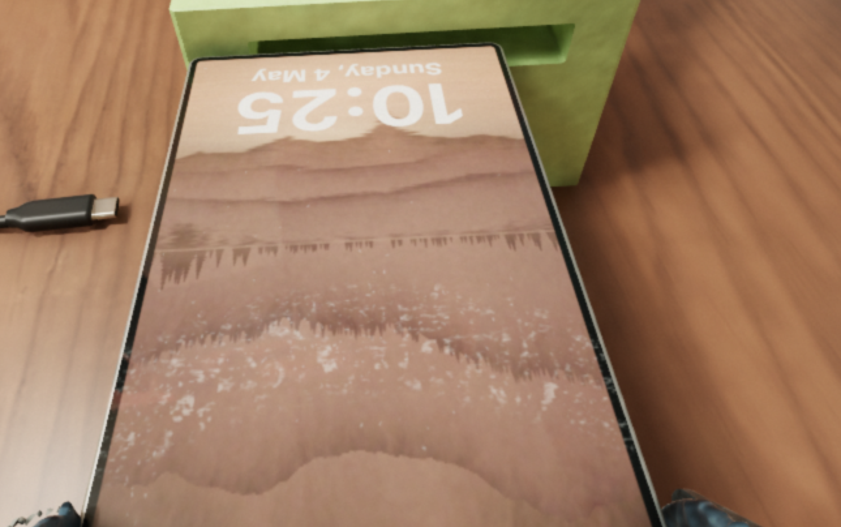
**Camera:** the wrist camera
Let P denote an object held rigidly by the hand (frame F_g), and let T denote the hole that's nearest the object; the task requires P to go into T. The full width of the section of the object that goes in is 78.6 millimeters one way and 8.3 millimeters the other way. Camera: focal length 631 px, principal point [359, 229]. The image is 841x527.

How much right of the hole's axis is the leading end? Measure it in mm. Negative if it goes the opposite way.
-16.1

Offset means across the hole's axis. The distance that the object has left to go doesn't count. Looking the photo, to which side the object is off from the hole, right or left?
Left

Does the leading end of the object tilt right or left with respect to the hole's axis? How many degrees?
1° right

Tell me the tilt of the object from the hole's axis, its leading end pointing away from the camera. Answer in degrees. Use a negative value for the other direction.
+2

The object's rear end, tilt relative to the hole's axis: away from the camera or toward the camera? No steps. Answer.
Toward

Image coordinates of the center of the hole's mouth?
[410, 52]

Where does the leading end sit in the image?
[348, 61]

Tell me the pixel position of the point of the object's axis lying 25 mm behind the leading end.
[350, 123]

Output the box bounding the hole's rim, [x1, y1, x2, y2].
[246, 23, 575, 80]

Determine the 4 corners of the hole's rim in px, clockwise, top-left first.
[246, 41], [575, 23], [565, 63], [254, 80]

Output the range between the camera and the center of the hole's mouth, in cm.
16.8 cm

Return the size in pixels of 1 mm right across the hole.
3.9

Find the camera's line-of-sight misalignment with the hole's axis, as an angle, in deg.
36

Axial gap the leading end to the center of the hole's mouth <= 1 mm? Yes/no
Yes

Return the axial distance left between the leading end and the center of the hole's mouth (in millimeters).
0.8

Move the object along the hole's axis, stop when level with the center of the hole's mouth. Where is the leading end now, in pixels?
[348, 59]

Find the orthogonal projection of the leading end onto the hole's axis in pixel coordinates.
[411, 54]

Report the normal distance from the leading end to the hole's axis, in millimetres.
16.1
